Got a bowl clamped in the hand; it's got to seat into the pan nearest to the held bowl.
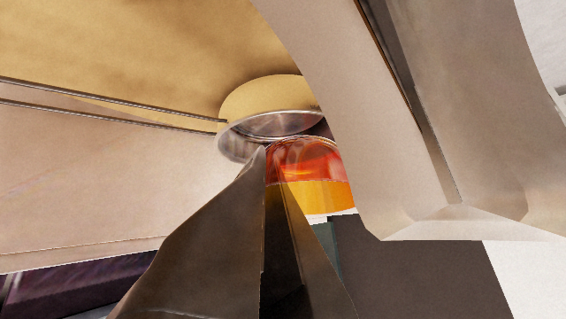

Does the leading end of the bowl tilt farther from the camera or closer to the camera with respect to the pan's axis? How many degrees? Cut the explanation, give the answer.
Farther, 10°

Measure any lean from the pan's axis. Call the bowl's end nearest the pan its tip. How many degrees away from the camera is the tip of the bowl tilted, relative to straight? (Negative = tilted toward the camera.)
10°

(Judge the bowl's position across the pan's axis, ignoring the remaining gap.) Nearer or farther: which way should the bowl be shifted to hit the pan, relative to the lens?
Farther

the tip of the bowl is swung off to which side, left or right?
right

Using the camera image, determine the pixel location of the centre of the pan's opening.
(282, 148)

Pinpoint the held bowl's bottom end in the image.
(299, 155)

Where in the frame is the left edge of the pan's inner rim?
(222, 155)

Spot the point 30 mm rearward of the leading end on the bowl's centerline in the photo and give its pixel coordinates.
(303, 197)

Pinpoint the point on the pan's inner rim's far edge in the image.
(286, 165)

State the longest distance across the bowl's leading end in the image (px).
75 px

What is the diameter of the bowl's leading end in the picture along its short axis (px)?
37 px

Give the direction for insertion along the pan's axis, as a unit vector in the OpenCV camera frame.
[-0.09, -0.94, 0.32]

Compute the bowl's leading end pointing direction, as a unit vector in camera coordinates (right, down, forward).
[-0.02, -0.88, 0.48]

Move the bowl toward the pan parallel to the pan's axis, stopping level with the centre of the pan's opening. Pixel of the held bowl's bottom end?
(298, 142)

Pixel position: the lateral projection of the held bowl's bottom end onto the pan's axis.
(283, 161)

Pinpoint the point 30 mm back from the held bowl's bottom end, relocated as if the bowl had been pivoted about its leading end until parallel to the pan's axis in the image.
(305, 199)

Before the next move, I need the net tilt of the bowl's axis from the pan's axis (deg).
11°
